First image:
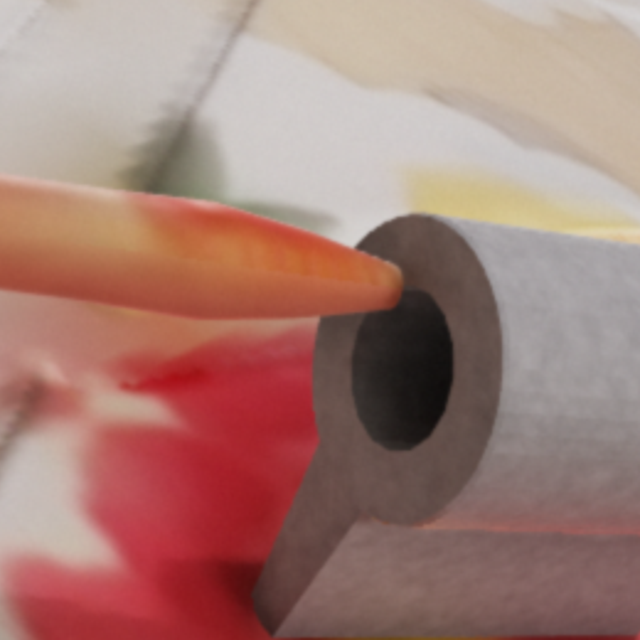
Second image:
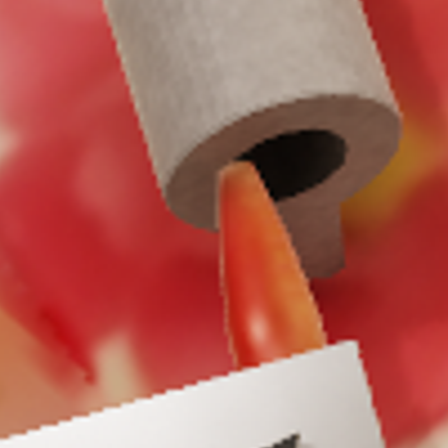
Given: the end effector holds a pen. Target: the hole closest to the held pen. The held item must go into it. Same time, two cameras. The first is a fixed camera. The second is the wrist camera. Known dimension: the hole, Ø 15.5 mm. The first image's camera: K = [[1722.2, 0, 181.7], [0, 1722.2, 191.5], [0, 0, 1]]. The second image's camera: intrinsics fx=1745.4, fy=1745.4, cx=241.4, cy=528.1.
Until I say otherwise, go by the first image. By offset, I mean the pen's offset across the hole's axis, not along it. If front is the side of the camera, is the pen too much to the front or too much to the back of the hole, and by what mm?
Too much to the back, 1 mm.
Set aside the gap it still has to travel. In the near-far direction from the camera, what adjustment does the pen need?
Move it nearer the camera.
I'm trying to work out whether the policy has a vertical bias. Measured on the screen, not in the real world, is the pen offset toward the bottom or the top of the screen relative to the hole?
Top
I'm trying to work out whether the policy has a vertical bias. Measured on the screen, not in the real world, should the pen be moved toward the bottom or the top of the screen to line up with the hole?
Bottom
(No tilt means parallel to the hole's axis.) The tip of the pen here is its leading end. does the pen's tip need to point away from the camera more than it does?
yes
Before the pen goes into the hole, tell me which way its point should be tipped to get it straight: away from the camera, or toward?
Away
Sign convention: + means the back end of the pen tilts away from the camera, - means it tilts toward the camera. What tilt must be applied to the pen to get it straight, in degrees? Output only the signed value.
-4
